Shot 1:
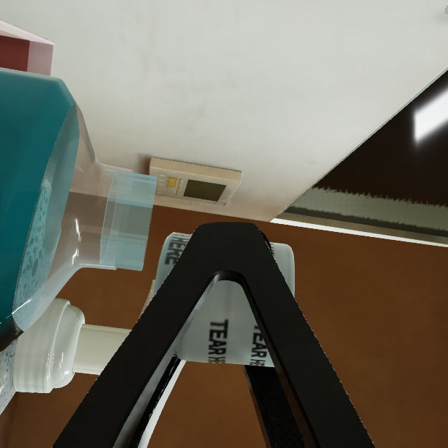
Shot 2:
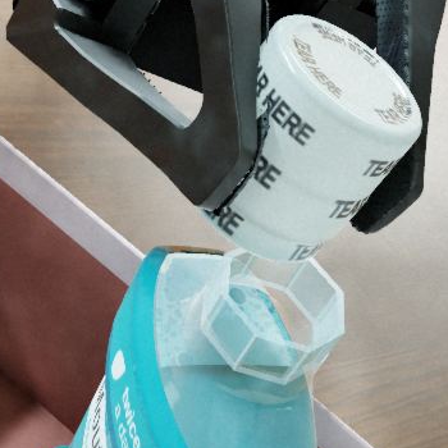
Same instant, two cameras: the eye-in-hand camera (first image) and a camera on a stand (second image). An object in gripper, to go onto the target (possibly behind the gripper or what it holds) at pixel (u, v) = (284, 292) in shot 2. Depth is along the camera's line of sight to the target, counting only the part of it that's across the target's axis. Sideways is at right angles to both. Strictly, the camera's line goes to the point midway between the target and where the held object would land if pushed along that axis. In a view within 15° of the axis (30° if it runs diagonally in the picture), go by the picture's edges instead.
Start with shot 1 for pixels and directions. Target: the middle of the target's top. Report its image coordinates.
(149, 223)
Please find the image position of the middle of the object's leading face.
(163, 291)
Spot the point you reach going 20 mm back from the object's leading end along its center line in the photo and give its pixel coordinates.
(239, 299)
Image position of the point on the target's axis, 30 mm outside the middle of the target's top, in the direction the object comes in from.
(257, 239)
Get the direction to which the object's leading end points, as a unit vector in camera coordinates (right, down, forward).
[-0.99, -0.09, 0.06]
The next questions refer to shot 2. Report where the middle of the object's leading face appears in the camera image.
(250, 201)
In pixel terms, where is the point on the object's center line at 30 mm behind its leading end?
(344, 84)
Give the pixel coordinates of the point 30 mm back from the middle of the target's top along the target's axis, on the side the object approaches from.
(359, 181)
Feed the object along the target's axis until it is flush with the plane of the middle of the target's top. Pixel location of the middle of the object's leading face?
(238, 223)
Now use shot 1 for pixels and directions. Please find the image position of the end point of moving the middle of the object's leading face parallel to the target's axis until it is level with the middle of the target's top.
(139, 288)
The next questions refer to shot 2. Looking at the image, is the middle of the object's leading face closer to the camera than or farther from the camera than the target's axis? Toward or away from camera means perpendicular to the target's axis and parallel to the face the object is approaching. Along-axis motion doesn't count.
farther
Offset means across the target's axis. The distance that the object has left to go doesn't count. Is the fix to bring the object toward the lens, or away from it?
Toward the lens, 9.8 mm.
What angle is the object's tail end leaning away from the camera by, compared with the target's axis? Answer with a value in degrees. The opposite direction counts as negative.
7.8
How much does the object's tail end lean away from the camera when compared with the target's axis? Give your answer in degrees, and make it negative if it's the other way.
7.8
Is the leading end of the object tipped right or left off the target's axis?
left
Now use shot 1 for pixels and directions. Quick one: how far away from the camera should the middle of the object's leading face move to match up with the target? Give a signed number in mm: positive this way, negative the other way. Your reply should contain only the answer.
1.2
